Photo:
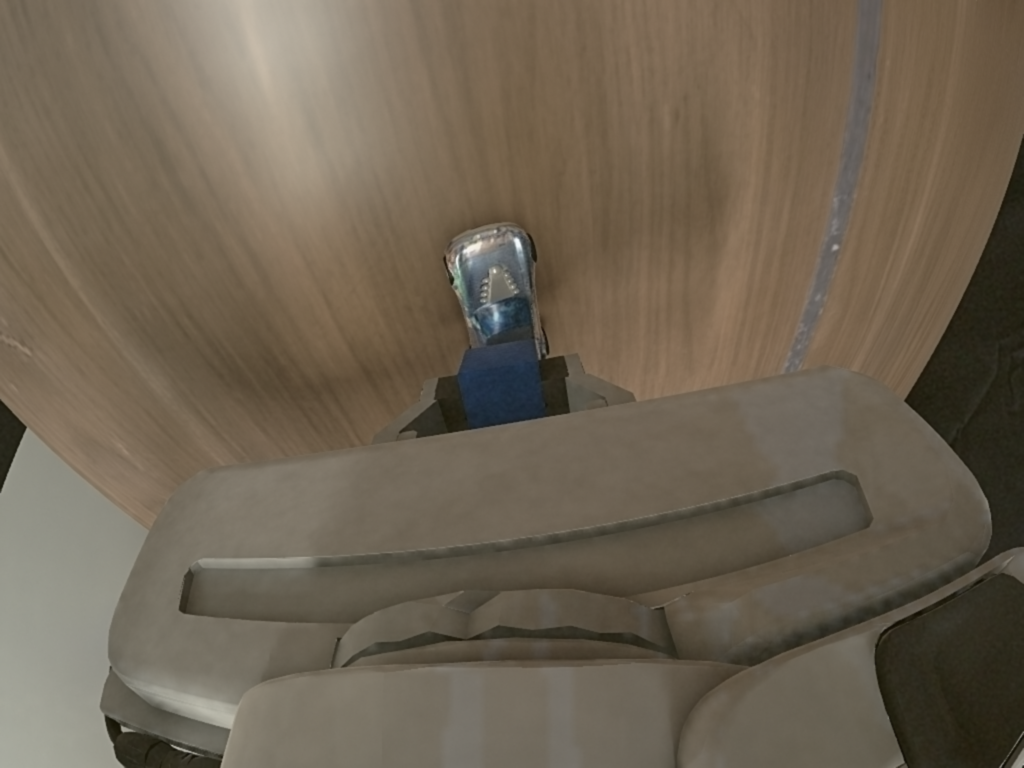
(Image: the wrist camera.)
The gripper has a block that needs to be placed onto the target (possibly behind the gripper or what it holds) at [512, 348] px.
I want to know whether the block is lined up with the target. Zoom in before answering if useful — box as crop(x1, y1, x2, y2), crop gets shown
crop(400, 320, 600, 520)
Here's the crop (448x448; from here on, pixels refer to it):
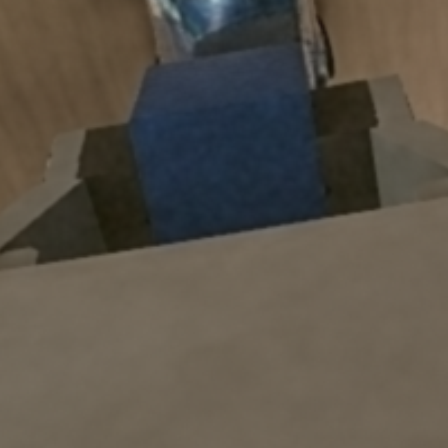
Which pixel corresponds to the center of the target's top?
(252, 64)
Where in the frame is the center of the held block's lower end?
(236, 126)
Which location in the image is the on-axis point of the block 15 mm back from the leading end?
(234, 162)
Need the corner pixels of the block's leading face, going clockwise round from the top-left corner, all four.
(144, 65), (301, 40), (324, 184), (175, 206)
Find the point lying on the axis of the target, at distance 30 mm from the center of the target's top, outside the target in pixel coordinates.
(302, 186)
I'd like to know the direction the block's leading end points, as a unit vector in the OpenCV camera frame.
[0.01, -0.37, 0.93]
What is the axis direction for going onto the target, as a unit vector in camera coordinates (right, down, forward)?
[-0.26, -0.69, 0.67]
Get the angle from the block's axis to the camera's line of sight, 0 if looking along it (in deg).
21
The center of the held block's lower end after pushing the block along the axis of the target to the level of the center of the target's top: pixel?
(210, 55)
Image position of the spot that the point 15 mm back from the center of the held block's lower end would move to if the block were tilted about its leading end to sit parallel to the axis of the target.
(261, 193)
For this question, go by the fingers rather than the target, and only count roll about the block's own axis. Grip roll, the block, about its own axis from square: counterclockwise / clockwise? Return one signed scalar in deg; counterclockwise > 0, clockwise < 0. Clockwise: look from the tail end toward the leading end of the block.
-1
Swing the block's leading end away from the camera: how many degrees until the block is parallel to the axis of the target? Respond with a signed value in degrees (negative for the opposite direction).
-27
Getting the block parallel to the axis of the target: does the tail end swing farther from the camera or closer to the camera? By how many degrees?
27° farther
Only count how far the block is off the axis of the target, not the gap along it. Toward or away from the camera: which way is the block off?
Toward the camera
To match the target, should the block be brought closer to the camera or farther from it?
Farther
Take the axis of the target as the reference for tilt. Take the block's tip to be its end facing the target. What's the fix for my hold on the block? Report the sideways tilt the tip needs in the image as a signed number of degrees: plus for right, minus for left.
-7°
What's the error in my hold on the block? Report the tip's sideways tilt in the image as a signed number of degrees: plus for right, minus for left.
7°
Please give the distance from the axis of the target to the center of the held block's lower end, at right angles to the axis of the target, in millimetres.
8.5
